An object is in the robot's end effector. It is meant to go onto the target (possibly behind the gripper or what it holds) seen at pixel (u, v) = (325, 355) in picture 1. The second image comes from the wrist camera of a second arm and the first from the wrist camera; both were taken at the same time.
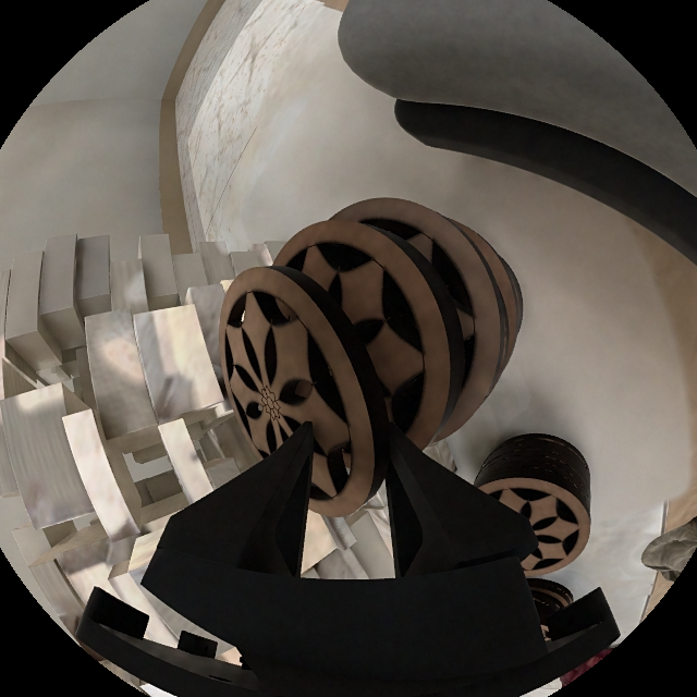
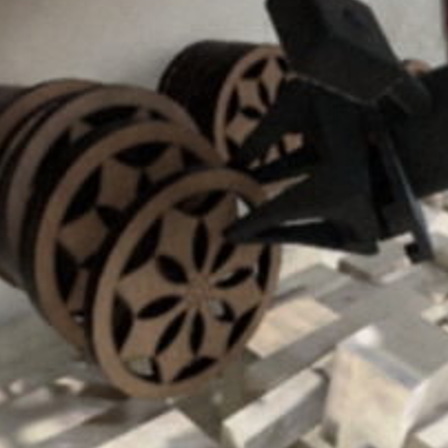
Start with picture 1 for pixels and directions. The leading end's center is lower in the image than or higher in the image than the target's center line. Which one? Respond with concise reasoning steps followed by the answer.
Leading end at (285,397), target at (325,355)
Gap along the axis ≈ 19.3 mm
Pushed straight on, it lands at (313,386)
Its miss has a component of 26.0 px toward the bottom of the picture
Scale that way ≈ 1.84 px/mm
Offset = 26.0 / 1.84 = 14.1 mm
So: lower
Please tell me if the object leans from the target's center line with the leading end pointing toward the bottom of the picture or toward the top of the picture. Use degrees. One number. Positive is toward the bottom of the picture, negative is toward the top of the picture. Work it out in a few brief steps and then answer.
Leading end at (285,397)
10 mm back along its center line: (269,403)
If it were straight, that would be at (269,403)
The difference has a component of 0.4 px toward the bottom of the picture
At about 1.95 px/mm, that's 0.4 / 1.95 = 0.2 mm
Its tail end leans asin(0.2 / 10) = 1° that way, so its leading end points toward the top of the picture
So: -1
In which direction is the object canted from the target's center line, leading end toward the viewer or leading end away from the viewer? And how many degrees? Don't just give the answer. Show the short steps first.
Leading end at (285,397)
10 mm back along its center line: (269,403)
If it were straight, that would be at (269,403)
The difference has a component of 0.1 px away from the viewer
At about 0.82 px/mm, that's 0.1 / 0.82 = 0.1 mm
Its tail end leans asin(0.1 / 10) = 1° that way, so its leading end points toward the viewer
So: 1 degree toward
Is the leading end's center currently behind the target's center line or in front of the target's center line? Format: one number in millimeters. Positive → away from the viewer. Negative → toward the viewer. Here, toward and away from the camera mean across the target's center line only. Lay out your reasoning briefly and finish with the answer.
Picture 1: leading end at (285,397), target at (325,355)
Picture 2: leading end at (187,284), target at (147,244)
Let g be the gap along the axis, d the offset away from picture 1's camera, and s the offset downward in picture 1
s ≈ 14.2 mm
In picture 1 it looks 26.9 mm out along the axis: 0.77 g + 0.63 d - 0.04 s = 26.9
In picture 2 it looks 9.0 mm across the axis (down is positive): 0.84 d - 0.54 s = 9.0
Solving: g = 19.4 mm, d = 19.8 mm
So: 19.8
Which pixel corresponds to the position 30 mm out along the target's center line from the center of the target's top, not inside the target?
(276,369)
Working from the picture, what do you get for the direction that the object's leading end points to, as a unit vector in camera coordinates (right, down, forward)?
[0.69, -0.23, 0.69]
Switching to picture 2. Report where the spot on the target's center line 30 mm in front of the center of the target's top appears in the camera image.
(181,263)
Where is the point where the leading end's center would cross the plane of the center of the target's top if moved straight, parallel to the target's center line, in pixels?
(165,272)
